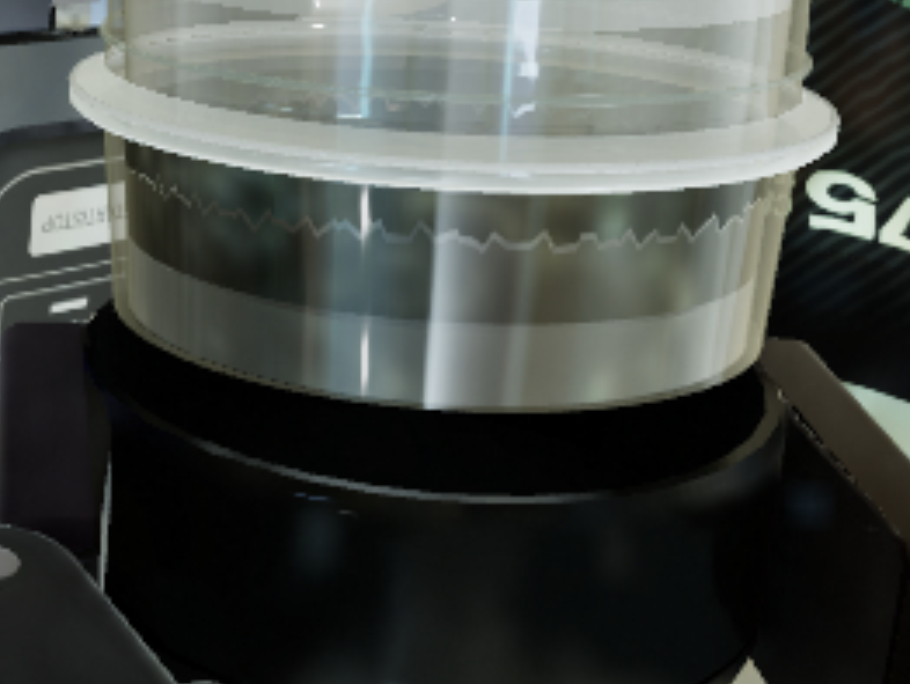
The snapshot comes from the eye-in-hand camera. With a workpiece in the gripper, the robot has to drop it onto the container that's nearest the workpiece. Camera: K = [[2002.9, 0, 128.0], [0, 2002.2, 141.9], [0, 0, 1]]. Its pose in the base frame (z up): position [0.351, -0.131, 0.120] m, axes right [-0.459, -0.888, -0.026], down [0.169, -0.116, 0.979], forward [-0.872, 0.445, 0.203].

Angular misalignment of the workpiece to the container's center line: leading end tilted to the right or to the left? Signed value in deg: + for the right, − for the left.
+1
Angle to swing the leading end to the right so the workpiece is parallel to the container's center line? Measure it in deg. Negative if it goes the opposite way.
-1
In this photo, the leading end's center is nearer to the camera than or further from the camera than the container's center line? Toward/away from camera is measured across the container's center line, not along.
Further
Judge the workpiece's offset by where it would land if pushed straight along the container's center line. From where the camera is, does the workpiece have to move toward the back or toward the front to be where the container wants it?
front
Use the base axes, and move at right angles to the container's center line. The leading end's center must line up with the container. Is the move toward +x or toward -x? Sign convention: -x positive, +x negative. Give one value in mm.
-3.7
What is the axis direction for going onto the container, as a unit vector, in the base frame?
[0.00, 0.00, -1.00]
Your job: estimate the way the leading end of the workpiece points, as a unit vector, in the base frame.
[0.05, -0.04, -1.00]
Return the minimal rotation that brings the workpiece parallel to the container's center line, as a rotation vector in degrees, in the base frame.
[2, 3, 0]
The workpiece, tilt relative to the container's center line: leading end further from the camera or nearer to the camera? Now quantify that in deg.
Nearer, 3°
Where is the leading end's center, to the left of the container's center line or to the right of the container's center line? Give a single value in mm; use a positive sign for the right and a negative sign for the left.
-0.2
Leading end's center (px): (425, 353)
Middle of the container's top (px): (430, 305)
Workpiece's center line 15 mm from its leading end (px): (410, 528)
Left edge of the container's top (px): (113, 283)
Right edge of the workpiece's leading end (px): (785, 387)
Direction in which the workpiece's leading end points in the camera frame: [0.04, -0.96, -0.26]
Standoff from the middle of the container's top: 5.1 mm
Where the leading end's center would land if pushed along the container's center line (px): (428, 291)
